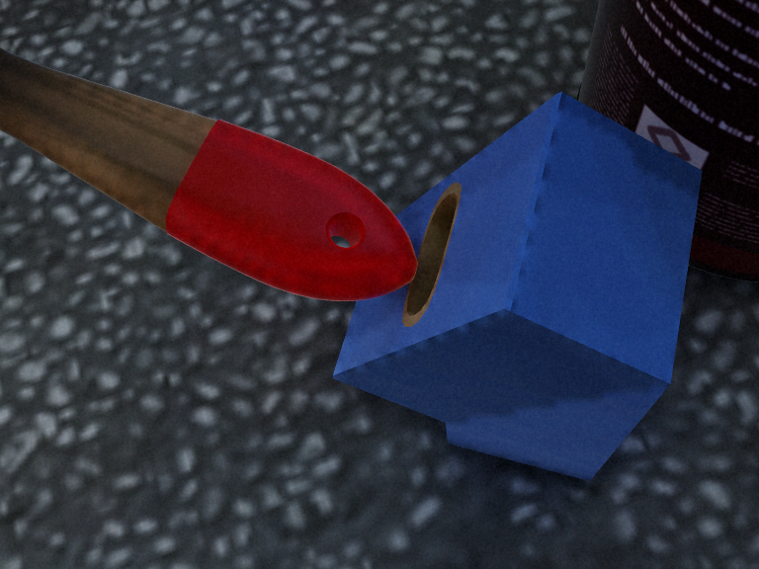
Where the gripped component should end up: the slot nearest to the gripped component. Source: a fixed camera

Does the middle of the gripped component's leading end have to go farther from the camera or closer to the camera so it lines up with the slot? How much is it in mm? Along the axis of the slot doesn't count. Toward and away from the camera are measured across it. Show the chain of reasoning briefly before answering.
Leading end at (415, 274), slot at (431, 253)
Gap along the axis ≈ 0.8 mm
Pushed straight in, it lands at (418, 276)
Its miss has a component of 2.4 px farther from the camera
Scale that way ≈ 1.65 px/mm
Offset = 2.4 / 1.65 = 1.5 mm
Answer: 1.5 mm closer
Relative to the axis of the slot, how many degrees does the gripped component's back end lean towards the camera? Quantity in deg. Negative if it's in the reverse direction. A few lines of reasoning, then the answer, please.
If it were straight, the gripped component would be seen about 71° from end-on
It's seen about 83° from end-on
Its back end leans 83 - 71 = 12° farther from the camera, so its leading end points closer to the camera
Answer: -12
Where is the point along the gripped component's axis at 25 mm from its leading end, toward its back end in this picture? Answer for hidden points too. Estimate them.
(300, 223)
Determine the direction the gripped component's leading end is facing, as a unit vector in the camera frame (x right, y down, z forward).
[0.91, 0.41, 0.08]
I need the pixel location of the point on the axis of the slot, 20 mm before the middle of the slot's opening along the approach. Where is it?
(342, 211)
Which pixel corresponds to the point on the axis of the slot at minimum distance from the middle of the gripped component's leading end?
(428, 251)
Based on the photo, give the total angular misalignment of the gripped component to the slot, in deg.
12
